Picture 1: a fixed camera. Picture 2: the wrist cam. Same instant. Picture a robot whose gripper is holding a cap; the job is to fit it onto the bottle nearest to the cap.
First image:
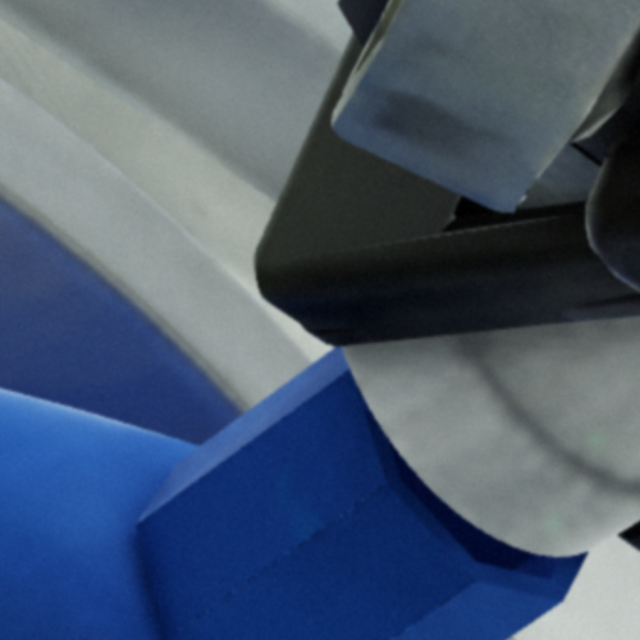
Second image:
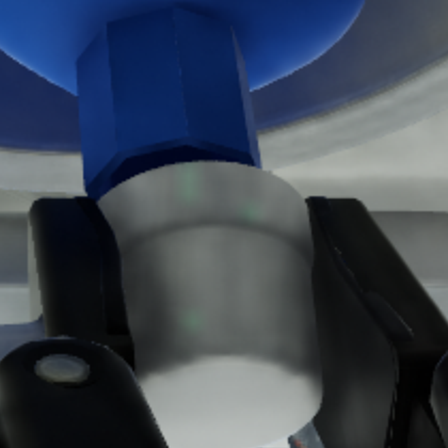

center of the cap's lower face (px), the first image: (479, 367)
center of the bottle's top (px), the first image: (477, 453)
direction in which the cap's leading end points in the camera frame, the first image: [-0.72, 0.47, 0.52]
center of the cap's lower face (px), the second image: (195, 229)
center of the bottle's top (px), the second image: (174, 191)
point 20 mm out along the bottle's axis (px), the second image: (193, 348)
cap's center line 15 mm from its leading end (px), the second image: (209, 343)
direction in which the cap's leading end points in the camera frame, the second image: [0.02, -0.76, 0.65]
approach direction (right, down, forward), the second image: [0.01, -0.78, 0.63]
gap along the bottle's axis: 2.7 mm
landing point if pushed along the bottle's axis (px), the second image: (192, 209)
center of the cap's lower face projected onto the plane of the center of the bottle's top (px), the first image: (447, 390)

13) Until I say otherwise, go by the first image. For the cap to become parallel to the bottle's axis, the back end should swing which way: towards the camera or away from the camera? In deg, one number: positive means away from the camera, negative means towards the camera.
1.4

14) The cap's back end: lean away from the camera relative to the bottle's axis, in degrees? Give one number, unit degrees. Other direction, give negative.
-1.4

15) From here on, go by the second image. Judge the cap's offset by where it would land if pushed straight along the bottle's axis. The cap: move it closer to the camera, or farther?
Closer
